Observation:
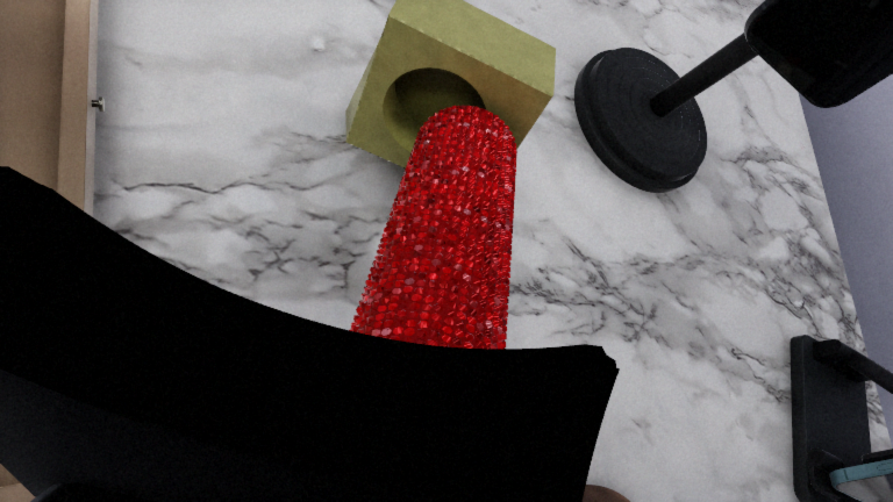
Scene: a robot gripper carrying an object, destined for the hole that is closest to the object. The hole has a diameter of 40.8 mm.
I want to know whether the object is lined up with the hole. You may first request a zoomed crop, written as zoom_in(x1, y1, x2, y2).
zoom_in(90, 0, 590, 500)
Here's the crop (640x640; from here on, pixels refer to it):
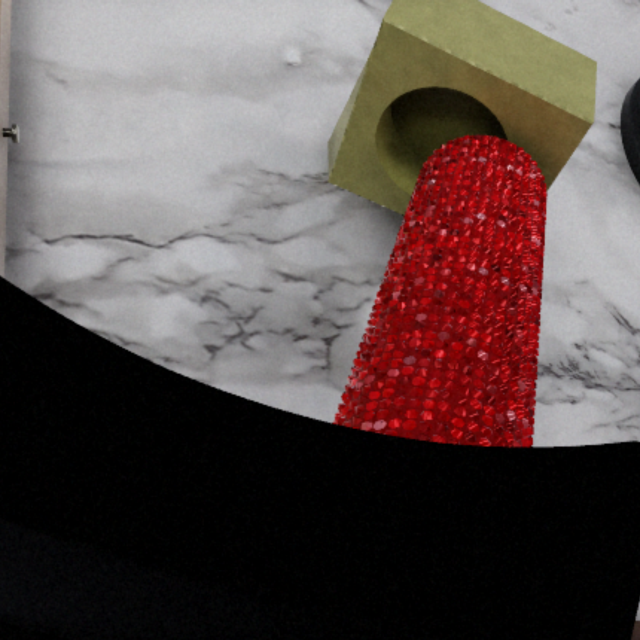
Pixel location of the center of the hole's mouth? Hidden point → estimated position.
x=441, y=150
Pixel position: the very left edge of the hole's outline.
x=375, y=131
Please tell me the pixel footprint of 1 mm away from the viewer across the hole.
2.8
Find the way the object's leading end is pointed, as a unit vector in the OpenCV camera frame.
[0.13, -0.67, 0.73]
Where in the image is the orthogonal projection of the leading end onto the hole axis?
x=439, y=157
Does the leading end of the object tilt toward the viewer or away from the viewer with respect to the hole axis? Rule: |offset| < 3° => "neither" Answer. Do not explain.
away
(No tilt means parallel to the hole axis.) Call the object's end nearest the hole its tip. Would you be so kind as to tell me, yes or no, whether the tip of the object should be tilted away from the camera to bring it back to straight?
No
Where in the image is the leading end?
x=482, y=189
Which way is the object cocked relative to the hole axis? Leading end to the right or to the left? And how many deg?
1° left
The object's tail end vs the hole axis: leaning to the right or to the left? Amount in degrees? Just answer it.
1° right
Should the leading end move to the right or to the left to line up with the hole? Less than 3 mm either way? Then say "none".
left
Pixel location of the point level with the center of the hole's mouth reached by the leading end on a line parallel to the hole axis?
x=484, y=182
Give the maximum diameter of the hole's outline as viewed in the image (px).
136
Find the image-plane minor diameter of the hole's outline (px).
115
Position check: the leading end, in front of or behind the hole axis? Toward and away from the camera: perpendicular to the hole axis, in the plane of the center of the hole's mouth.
behind
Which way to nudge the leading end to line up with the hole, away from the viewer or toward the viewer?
toward
